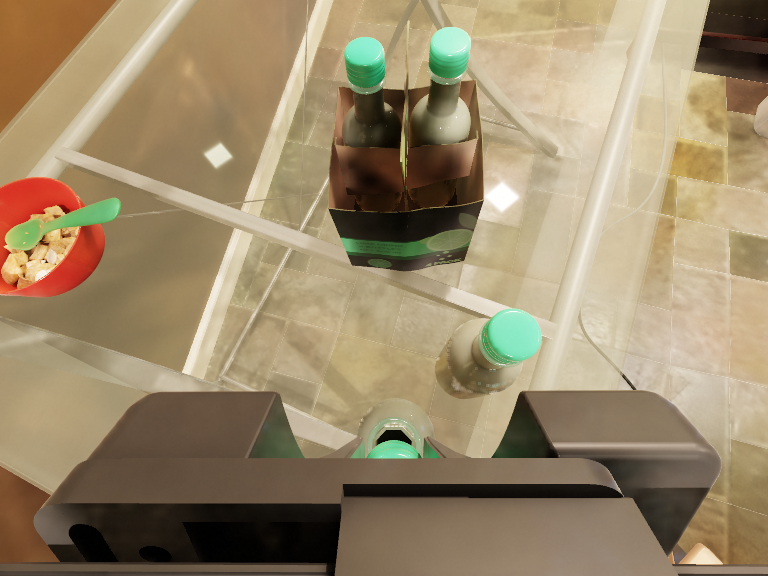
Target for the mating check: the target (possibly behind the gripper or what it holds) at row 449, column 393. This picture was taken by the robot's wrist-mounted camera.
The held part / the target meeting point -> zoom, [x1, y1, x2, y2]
[290, 360, 460, 530]
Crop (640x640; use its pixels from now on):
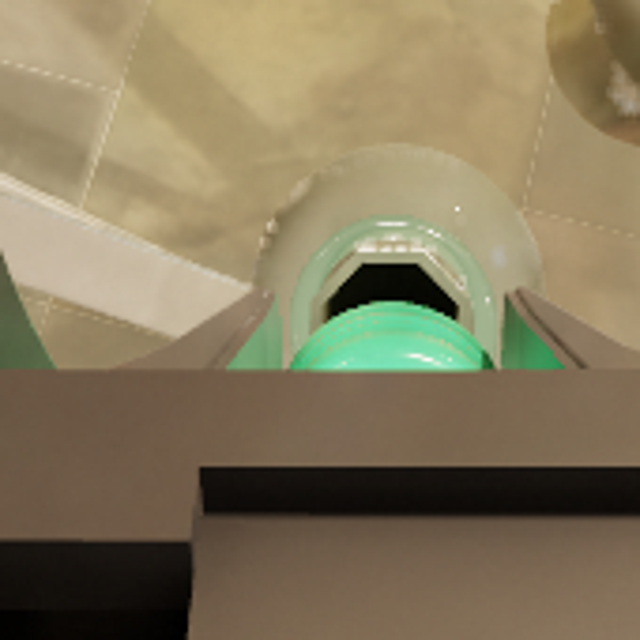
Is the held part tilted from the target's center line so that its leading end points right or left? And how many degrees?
Can't tell exactly from this view: somewhere between 15° left and 30° right. A closer look or another angle would help.
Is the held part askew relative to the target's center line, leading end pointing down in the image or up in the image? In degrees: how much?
Can't tell exactly from this view: somewhere between 39° up and 6° down. A closer look or another angle would help.
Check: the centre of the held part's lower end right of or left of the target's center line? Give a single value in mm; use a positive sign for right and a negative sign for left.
0.4
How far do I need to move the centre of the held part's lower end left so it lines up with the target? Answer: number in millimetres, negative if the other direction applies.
0.4
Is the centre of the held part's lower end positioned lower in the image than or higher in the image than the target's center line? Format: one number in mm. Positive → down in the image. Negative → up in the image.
8.2
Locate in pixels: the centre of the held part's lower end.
(392, 427)
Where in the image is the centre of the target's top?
(390, 335)
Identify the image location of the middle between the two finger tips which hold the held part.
(383, 321)
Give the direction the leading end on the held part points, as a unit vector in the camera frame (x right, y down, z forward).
[0.01, 0.18, 0.98]
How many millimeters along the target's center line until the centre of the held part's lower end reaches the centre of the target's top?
Unclear from nearly end-on: probably 0 to 19 mm. A side view would settle it.
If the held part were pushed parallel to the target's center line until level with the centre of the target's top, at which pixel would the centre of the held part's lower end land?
(393, 413)
